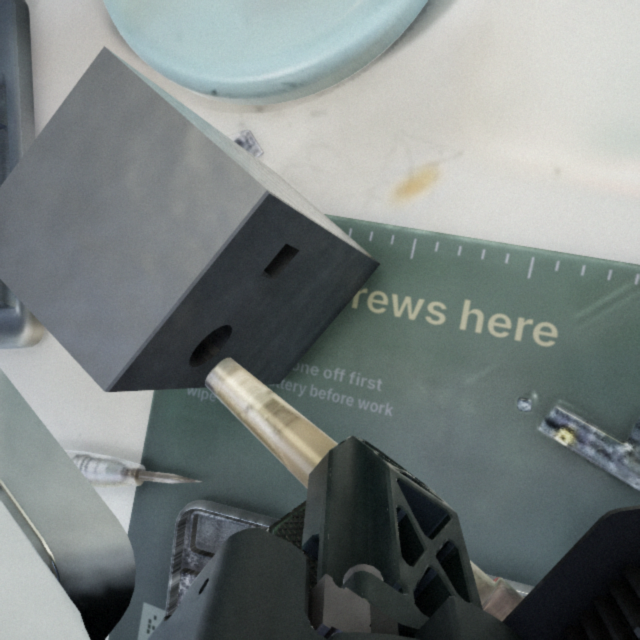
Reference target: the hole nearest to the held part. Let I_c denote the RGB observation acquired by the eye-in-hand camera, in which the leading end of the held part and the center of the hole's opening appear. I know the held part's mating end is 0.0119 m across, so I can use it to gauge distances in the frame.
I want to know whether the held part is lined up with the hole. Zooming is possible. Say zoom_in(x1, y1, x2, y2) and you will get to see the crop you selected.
zoom_in(130, 220, 400, 490)
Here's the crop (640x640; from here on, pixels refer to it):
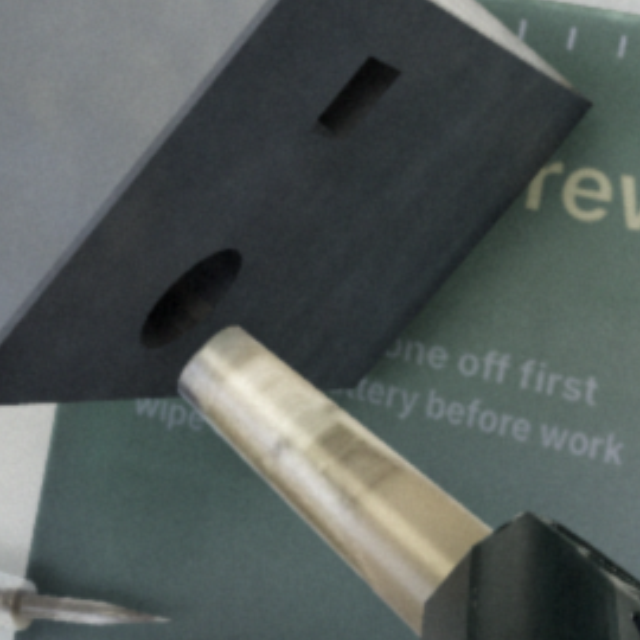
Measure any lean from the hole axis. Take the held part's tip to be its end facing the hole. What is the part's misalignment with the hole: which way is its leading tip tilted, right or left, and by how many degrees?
Left, 3 degrees
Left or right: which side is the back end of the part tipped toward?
Right
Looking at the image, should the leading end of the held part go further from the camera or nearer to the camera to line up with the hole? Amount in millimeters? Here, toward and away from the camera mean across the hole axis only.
5 mm further
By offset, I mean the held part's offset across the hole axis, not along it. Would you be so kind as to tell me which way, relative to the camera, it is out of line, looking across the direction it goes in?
Toward the camera
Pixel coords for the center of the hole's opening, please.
[191, 299]
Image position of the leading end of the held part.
[207, 358]
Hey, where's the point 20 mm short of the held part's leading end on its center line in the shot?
[351, 488]
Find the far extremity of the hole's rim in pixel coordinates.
[207, 315]
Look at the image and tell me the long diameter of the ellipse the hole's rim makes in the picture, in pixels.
135
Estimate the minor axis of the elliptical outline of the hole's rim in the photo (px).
46
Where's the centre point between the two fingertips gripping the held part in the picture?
[507, 609]
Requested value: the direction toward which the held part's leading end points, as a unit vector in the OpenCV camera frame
[-0.74, -0.63, 0.23]
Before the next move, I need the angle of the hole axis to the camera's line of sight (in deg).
70
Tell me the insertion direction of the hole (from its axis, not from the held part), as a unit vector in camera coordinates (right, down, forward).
[-0.71, -0.65, 0.27]
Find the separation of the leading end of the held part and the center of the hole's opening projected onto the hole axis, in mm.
8
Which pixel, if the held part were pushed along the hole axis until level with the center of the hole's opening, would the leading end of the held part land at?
[158, 309]
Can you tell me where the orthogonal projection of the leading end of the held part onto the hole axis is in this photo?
[239, 346]
